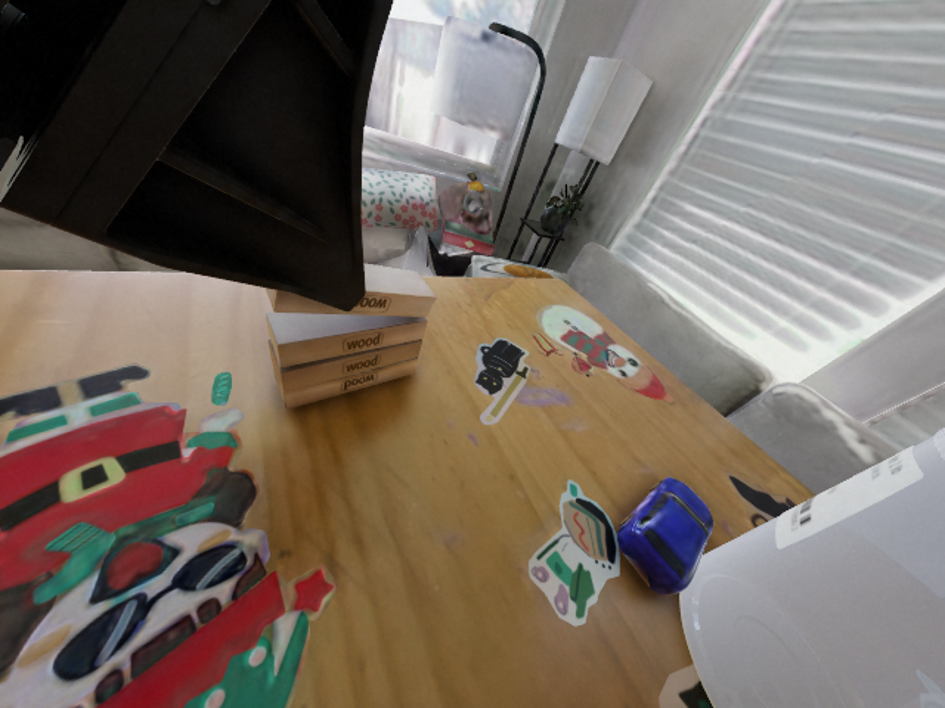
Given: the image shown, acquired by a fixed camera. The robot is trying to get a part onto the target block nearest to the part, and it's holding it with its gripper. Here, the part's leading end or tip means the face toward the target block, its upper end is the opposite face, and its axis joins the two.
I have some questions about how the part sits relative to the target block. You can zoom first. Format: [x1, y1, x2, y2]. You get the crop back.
[170, 210, 470, 510]
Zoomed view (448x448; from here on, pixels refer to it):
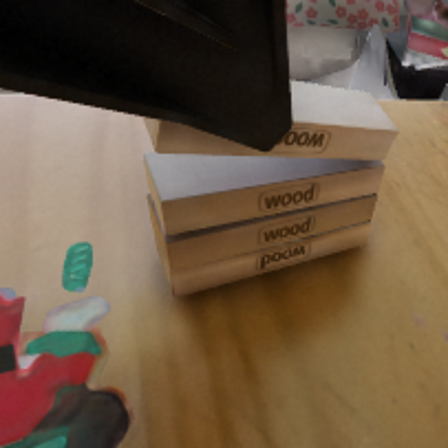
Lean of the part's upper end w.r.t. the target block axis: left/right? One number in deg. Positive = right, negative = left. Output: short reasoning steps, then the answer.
Leading end at (278, 134)
10 mm back along its center line: (286, 110)
If it were straight, that would be at (279, 108)
The difference has a component of 7.0 px right
At about 3.34 px/mm, that's 7.0 / 3.34 = 2.1 mm
Its upper end leans asin(2.1 / 10) = 12° that way, so its leading end points left
Answer: 12
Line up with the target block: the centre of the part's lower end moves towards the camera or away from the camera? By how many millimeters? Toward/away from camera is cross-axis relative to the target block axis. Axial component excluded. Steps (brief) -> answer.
Leading end at (278, 134), target block at (277, 159)
Gap along the axis ≈ 10.2 mm
Pushed straight on, it lands at (276, 158)
Its miss has a component of 0.5 px away from the camera
Scale that way ≈ 1.73 px/mm
Offset = 0.5 / 1.73 = 0.3 mm
Answer: towards, 0.3 mm
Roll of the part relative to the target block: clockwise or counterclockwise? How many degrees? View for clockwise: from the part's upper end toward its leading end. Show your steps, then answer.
Across its leading end, its midline runs from (144, 125) to (370, 140)
Matched to the target block, that would run from (144, 125) to (370, 140)
So it's rolled about 0°
Answer: 0 deg
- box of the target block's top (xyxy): [139, 129, 388, 203]
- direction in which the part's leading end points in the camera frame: [-0.49, 0.69, 0.53]
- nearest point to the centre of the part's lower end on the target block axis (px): (279, 135)
